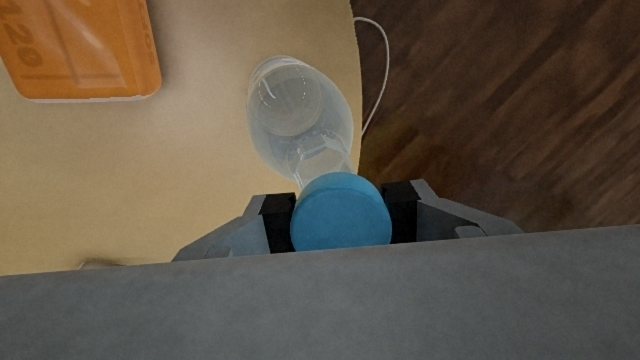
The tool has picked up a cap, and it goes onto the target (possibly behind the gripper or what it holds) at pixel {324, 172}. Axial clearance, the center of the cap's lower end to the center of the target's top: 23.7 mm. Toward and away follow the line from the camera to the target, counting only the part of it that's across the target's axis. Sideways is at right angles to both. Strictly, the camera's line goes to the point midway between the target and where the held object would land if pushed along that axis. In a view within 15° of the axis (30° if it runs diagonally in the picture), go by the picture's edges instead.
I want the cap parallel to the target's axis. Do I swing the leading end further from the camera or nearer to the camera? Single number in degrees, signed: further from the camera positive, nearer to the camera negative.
-13.2
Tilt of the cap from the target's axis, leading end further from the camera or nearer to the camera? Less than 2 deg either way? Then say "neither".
Further
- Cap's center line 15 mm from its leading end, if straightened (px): (352,239)
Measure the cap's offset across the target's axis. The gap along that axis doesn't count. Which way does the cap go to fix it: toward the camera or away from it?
Toward the camera, 4.5 mm.
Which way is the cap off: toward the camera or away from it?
Away from the camera, 4.5 mm.
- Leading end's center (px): (339,213)
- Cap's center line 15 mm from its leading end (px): (340,234)
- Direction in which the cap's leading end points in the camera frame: [0.04, -0.31, 0.95]
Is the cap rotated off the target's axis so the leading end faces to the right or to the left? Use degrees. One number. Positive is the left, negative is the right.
-8.9
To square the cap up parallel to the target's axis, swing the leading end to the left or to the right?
Left
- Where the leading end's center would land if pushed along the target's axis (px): (324,183)
